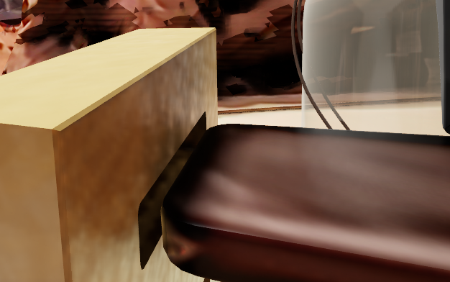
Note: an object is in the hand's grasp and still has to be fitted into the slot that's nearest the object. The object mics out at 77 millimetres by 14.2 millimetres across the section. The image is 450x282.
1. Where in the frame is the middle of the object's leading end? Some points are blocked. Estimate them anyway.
[187, 176]

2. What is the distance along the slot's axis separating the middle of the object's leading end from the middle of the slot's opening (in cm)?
0.19 cm

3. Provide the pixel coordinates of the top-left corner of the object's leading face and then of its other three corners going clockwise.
[206, 125], [208, 158], [159, 255], [155, 205]

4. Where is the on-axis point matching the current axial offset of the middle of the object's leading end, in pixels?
[187, 172]

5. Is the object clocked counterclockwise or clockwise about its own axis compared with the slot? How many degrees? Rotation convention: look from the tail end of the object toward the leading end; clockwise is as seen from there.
0 degrees

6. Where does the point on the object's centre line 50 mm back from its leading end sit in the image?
[371, 199]

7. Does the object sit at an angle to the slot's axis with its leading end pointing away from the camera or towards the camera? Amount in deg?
Away, 1 degree

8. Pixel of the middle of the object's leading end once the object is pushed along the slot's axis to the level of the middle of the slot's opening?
[182, 176]

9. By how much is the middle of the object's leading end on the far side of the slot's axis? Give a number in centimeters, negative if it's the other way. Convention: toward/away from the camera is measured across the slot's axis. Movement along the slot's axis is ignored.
0.14

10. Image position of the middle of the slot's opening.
[181, 171]

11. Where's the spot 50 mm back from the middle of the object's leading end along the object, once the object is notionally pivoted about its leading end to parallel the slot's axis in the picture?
[371, 204]
